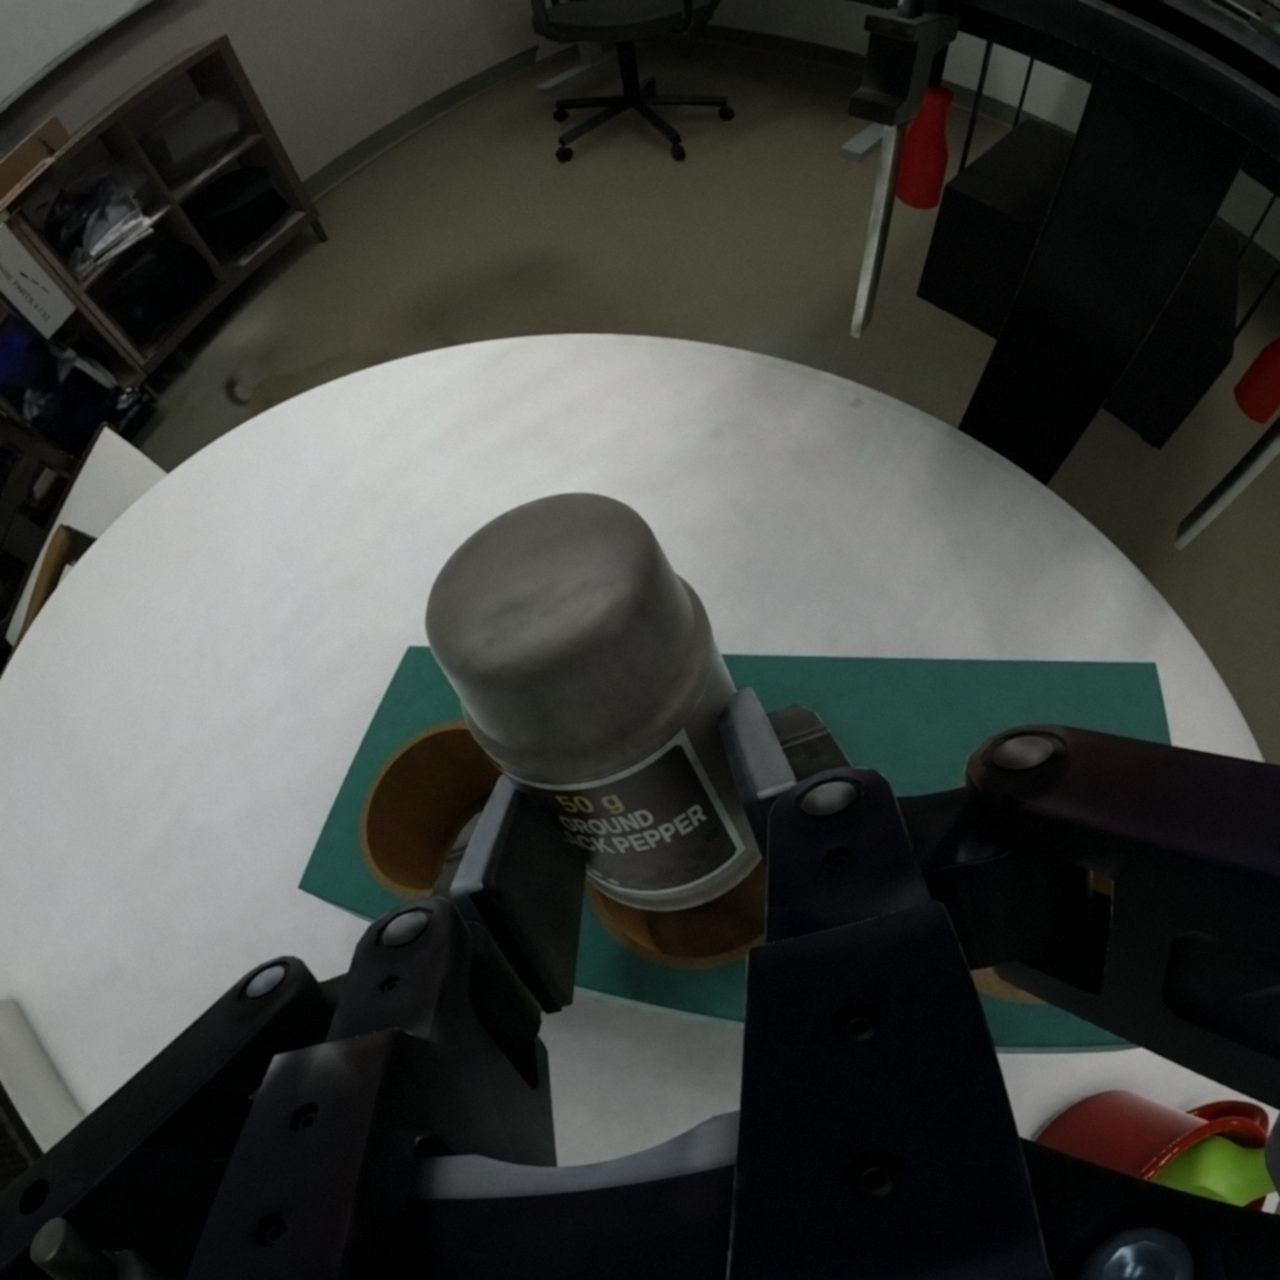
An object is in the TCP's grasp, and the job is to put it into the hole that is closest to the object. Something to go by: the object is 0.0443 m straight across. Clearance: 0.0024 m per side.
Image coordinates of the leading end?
(671, 808)
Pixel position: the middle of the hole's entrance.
(698, 849)
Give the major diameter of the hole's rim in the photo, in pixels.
220 px
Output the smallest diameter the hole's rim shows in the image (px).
197 px
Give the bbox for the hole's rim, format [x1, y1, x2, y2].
[594, 753, 808, 956]
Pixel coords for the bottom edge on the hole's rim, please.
(702, 957)
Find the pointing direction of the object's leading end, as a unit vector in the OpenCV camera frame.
[0.29, 0.63, 0.72]
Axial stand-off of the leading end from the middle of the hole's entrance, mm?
16 mm
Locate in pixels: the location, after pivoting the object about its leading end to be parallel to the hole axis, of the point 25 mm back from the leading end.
(633, 751)
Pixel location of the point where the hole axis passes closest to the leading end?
(679, 823)
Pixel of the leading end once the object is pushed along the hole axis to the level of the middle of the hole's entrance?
(691, 836)
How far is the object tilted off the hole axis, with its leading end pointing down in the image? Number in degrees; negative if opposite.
2.2
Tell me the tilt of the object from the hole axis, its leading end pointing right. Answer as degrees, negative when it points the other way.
-0.8
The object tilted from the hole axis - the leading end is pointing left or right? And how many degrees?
Left, 0.8 degrees
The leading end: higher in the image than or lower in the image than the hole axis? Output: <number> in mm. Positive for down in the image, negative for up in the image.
-3
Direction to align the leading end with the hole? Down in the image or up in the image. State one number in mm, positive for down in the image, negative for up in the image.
3
